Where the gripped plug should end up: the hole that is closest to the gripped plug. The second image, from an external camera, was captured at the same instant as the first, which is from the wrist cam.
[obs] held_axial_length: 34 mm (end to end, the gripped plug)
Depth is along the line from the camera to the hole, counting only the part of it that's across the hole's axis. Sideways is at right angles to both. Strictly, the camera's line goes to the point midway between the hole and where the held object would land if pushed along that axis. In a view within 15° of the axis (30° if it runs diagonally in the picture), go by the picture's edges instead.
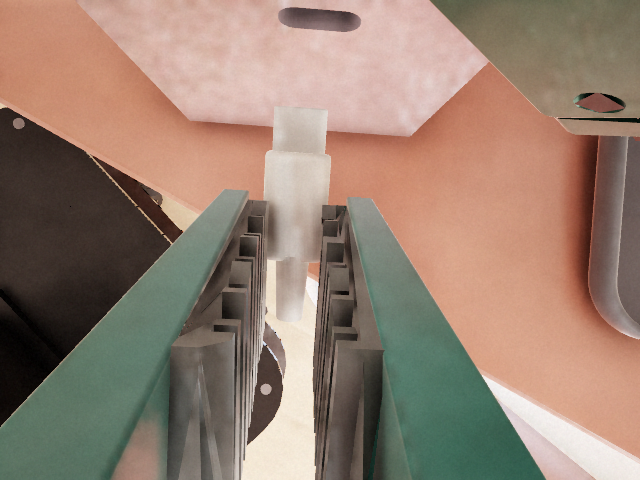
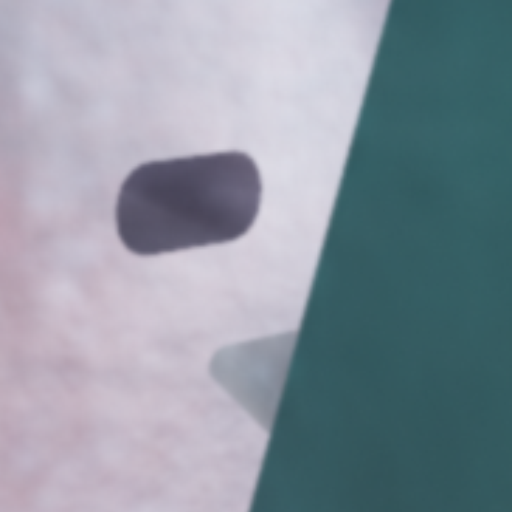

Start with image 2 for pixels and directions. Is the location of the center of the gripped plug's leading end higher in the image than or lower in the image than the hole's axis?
lower
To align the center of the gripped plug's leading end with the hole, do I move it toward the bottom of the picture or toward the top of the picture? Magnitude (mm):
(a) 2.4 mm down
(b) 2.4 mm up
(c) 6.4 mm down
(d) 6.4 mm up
d
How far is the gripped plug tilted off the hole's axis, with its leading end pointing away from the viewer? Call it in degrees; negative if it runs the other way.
-6
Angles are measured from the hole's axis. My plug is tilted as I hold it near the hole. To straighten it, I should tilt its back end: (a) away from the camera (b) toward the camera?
b
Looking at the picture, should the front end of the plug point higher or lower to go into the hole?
lower
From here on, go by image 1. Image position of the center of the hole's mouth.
[319, 20]
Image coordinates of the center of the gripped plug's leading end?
[301, 107]
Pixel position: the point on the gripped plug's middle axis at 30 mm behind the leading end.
[290, 293]
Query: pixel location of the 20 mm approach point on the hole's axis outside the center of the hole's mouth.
[310, 161]
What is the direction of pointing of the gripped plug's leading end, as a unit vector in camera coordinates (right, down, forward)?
[0.07, -0.98, -0.21]
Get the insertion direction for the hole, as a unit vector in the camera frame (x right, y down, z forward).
[0.07, -1.00, 0.00]
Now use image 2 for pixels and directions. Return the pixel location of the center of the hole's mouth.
[191, 202]
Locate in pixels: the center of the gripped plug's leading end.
[263, 351]
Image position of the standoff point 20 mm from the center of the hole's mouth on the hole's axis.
[405, 294]
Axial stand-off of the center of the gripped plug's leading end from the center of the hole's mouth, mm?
10.8 mm
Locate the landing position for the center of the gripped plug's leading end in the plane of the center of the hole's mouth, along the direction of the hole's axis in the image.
[166, 295]
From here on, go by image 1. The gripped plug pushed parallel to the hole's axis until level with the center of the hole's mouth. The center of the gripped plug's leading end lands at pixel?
[305, 37]
